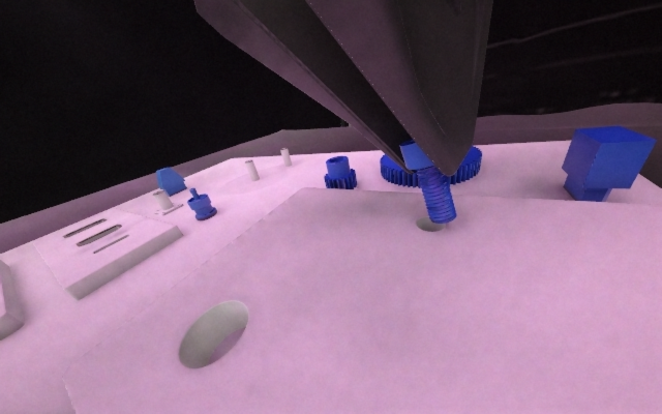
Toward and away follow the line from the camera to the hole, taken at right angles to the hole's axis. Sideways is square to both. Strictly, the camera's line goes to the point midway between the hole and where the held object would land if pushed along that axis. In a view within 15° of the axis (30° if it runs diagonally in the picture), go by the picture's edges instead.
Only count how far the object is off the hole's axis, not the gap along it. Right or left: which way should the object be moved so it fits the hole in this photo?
left
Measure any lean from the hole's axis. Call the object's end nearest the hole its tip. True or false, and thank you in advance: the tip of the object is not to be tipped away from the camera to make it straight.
False
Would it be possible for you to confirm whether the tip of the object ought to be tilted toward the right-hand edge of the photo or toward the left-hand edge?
It ought to be tilted toward the left-hand edge.
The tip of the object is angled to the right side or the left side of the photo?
It is angled to the right side.
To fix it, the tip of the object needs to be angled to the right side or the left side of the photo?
It needs to be angled to the left side.
